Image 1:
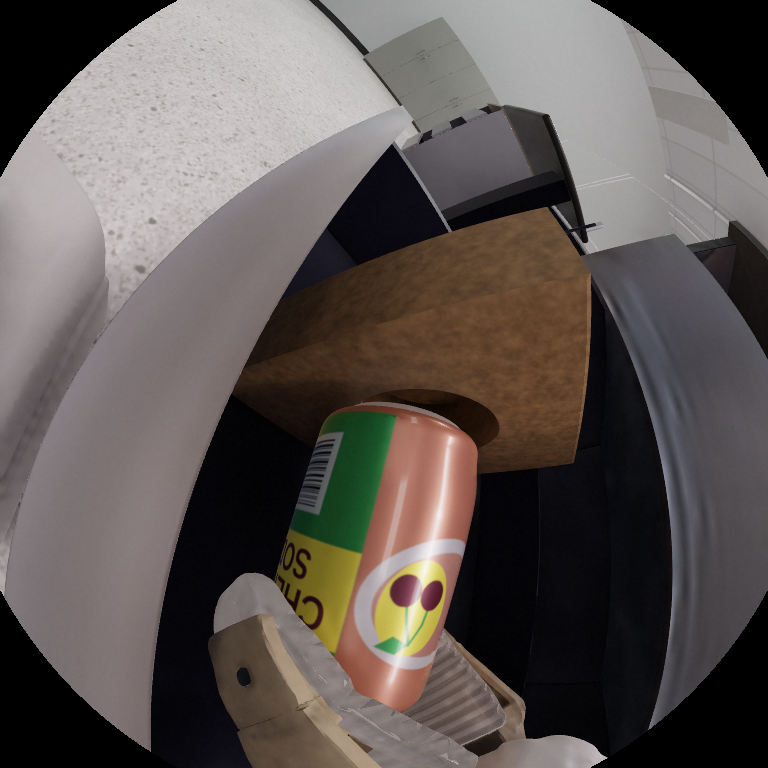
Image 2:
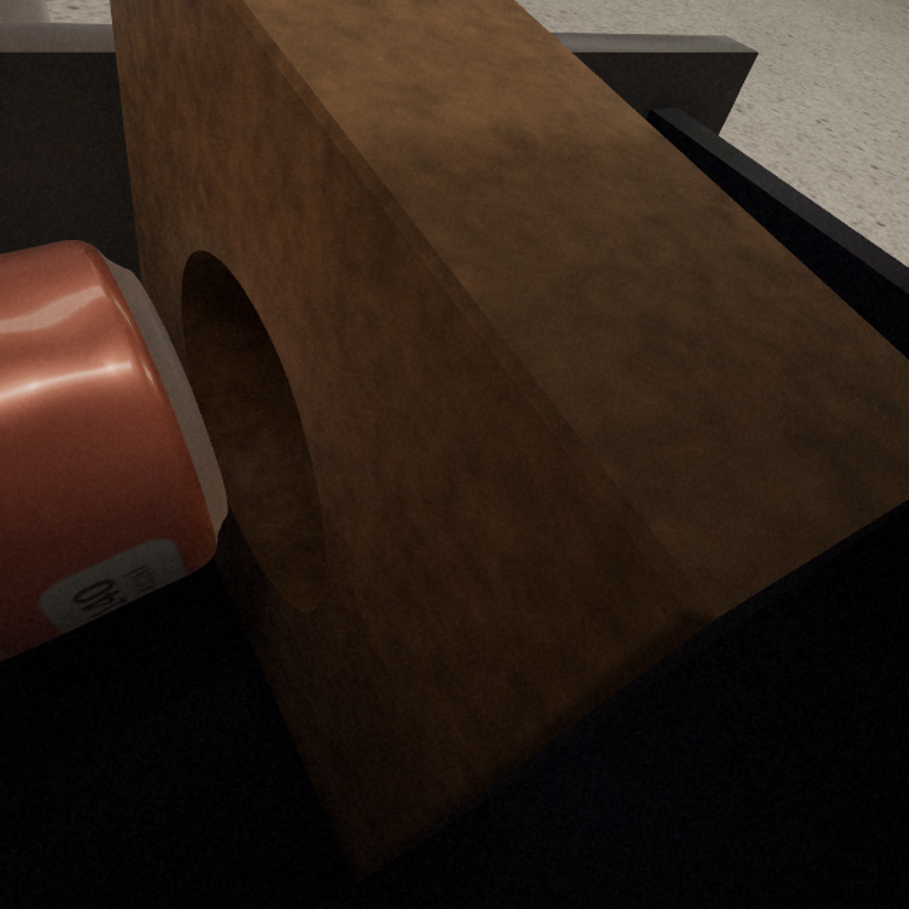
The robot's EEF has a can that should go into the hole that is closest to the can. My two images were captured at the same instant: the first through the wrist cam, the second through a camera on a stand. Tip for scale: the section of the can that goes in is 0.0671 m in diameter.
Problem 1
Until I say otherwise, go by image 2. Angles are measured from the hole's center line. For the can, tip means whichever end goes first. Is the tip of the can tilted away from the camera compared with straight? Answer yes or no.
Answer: no

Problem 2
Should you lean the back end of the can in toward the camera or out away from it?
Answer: toward

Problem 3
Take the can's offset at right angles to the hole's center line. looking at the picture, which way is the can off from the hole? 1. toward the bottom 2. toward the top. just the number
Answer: 2

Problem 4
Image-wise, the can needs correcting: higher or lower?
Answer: Lower

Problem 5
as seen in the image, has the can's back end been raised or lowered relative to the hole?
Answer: it's been lowered.

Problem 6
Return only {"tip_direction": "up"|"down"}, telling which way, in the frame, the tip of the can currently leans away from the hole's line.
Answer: {"tip_direction": "up"}

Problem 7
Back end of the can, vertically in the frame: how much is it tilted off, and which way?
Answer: 4.9°, down

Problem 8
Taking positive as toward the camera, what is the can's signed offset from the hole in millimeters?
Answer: -11.8 mm

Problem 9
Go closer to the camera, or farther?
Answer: Closer.
